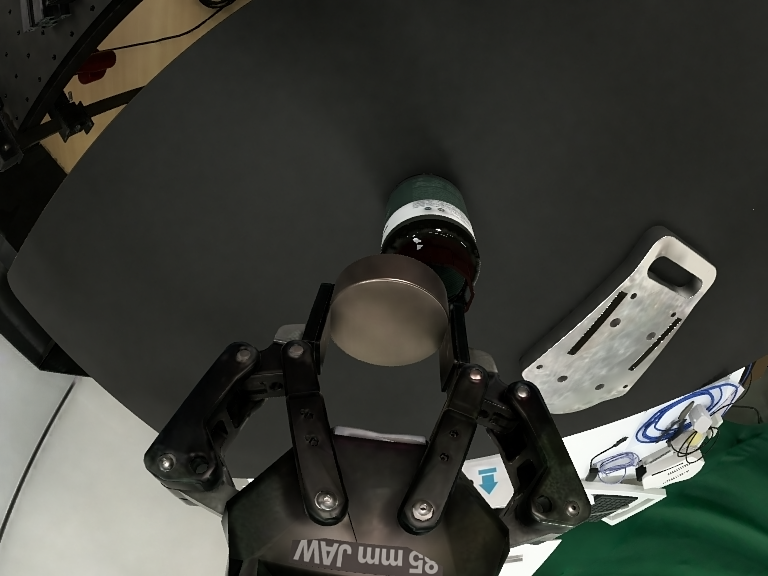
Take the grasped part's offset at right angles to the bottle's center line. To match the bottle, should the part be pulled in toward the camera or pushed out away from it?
Pushed out
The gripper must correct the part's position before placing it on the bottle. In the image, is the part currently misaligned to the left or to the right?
To the left
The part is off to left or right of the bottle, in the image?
Left
